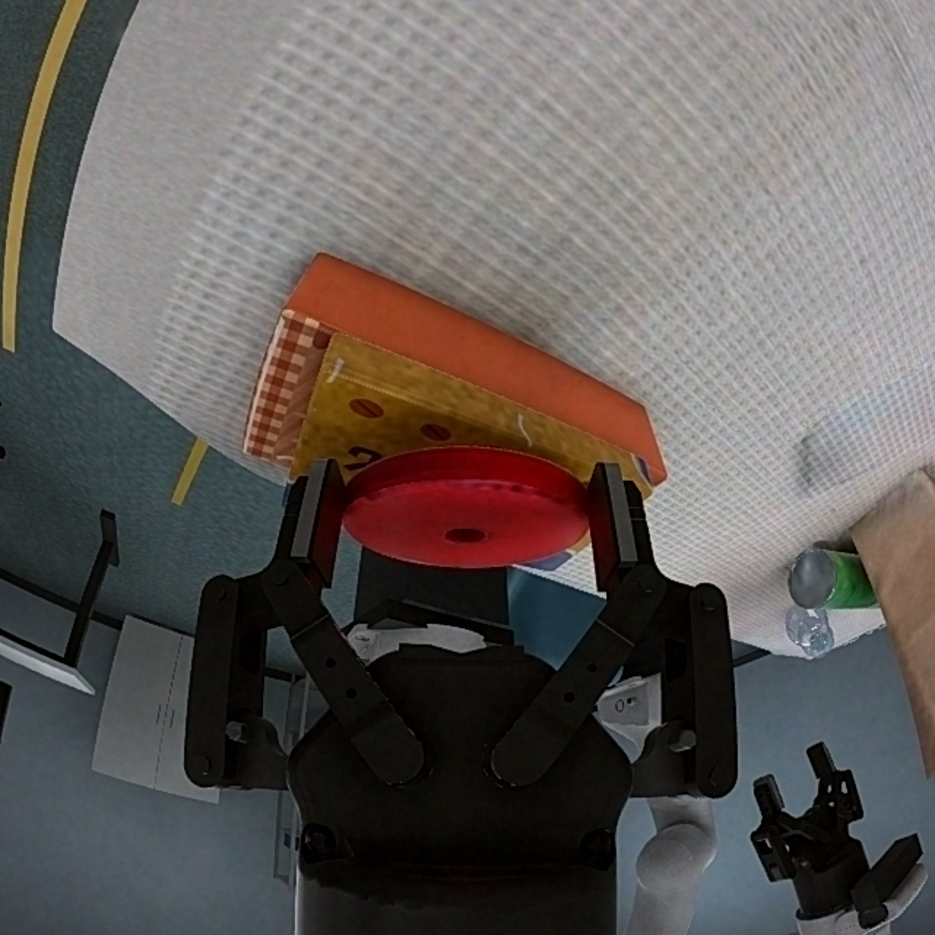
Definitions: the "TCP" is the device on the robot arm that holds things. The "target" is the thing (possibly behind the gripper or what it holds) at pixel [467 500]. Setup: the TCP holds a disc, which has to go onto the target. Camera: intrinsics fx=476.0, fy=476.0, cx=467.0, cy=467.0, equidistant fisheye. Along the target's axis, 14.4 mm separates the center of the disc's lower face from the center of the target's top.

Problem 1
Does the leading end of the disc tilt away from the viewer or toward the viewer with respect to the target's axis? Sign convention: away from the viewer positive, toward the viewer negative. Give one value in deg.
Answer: -11

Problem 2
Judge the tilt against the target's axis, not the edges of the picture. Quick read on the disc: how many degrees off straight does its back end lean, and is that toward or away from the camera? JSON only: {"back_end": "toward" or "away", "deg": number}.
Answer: {"back_end": "away", "deg": 11}

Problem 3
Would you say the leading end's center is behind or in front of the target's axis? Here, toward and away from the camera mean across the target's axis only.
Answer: in front

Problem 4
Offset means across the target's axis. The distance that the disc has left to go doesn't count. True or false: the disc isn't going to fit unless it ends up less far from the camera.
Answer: False

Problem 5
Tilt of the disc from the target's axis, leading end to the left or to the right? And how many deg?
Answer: 1° right

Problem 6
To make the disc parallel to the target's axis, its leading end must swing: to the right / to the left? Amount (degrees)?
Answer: 1° left
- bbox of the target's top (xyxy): [281, 368, 665, 574]
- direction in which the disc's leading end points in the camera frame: [0.02, -0.89, 0.46]
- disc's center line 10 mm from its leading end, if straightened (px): [466, 526]
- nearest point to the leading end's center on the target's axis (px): [467, 528]
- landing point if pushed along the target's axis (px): [466, 474]
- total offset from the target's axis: 18.2 mm
